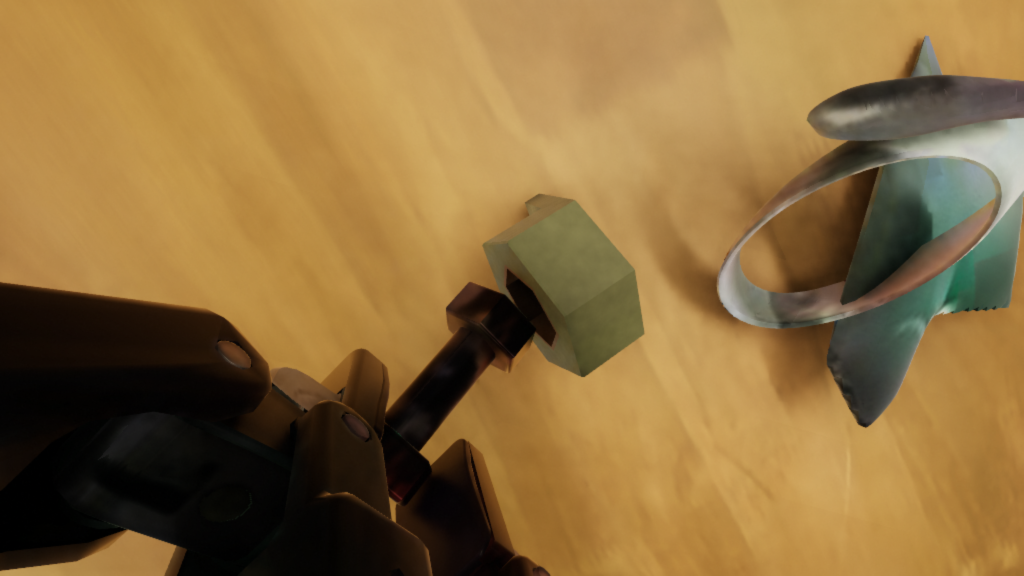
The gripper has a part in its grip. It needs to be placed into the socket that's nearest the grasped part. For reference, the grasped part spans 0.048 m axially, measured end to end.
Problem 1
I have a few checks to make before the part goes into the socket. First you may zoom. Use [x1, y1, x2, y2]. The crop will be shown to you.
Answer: [340, 140, 700, 500]
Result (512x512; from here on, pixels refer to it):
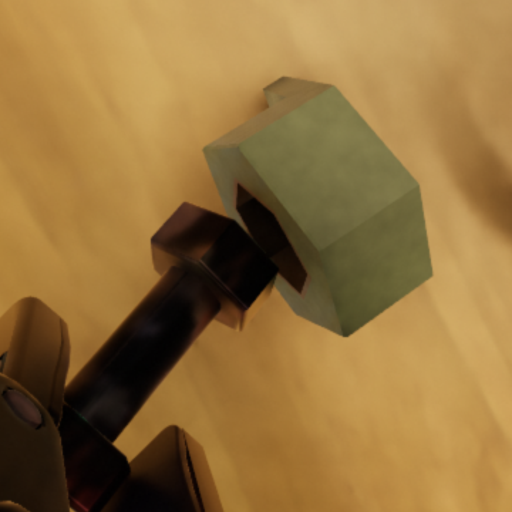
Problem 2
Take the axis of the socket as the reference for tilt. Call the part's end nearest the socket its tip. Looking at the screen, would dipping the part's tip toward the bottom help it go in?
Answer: Yes
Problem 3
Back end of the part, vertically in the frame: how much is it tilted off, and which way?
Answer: 16°, down
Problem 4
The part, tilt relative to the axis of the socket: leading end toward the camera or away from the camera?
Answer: Away
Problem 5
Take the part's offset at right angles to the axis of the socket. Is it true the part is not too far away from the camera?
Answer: Yes
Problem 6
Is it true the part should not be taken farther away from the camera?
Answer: No
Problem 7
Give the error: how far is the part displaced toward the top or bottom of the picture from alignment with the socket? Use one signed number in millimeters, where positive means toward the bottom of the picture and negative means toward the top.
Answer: -2.9 mm
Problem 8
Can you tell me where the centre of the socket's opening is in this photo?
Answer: x=269, y=239
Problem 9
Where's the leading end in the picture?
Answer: x=232, y=244
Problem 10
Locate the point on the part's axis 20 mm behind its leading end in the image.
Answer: x=158, y=332
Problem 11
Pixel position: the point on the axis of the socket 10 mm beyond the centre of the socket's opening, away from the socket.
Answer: x=223, y=269
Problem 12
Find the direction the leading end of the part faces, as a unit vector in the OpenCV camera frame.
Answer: [0.60, -0.70, 0.40]
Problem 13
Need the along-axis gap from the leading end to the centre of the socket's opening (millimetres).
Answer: 7.0
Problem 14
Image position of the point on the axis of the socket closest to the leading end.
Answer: x=237, y=260
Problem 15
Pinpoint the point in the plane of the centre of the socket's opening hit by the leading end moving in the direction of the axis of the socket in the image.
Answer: x=265, y=222
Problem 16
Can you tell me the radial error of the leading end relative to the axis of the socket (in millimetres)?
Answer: 4.9
